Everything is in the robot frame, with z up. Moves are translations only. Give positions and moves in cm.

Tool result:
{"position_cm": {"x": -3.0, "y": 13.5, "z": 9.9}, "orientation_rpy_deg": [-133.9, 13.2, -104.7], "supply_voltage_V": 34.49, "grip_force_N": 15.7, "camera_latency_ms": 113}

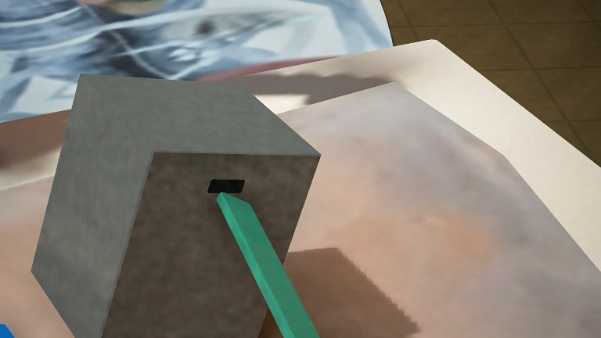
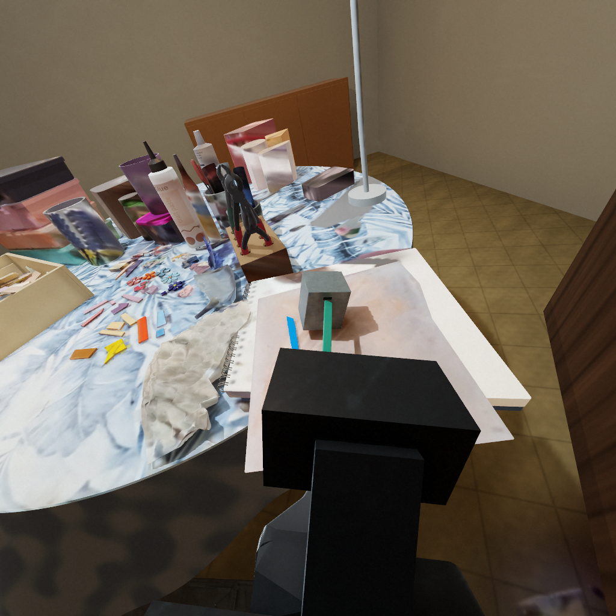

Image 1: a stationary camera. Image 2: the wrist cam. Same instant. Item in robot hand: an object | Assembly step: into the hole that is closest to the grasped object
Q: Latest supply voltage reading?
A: 34.49 V
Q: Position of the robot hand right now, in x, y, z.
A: {"x": -3.0, "y": 13.5, "z": 9.9}
